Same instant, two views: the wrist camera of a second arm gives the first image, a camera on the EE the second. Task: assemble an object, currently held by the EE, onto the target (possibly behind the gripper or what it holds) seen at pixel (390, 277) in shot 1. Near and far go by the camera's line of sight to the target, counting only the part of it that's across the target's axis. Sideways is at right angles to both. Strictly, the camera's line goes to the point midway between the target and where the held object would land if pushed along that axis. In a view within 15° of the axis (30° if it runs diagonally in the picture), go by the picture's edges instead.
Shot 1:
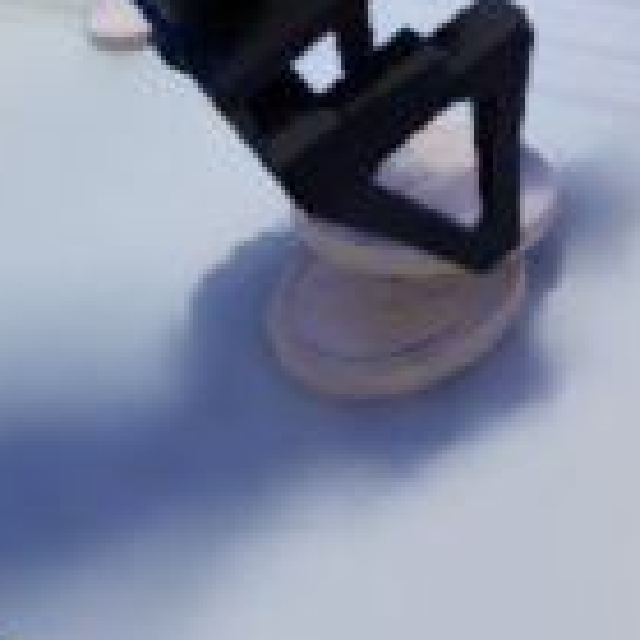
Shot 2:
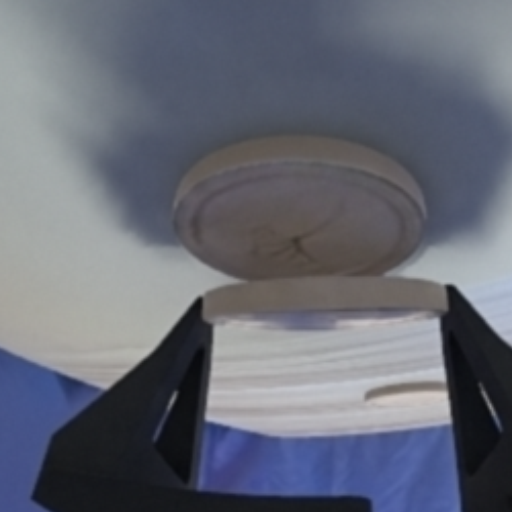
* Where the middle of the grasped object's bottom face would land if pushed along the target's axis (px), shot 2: x=324, y=265
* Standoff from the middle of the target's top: 12 mm
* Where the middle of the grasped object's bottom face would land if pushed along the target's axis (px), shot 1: x=431, y=237
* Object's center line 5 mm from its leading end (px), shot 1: x=423, y=191
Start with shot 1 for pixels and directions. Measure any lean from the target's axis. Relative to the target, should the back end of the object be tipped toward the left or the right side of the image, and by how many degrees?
Toward the left side, 14 degrees
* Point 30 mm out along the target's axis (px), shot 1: x=366, y=197
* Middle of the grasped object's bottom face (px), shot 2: x=324, y=296
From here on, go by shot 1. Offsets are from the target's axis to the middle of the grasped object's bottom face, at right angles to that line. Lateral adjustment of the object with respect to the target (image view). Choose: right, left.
Left
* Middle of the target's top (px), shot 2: x=298, y=239
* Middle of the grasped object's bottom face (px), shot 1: x=423, y=206
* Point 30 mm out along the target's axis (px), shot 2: x=295, y=332
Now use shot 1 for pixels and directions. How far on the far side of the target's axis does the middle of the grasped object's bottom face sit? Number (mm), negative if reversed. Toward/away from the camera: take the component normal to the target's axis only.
13
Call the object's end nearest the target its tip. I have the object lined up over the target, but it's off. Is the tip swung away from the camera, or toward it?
Toward the camera.
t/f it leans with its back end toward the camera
false
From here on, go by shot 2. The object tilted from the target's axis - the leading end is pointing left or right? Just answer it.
Left
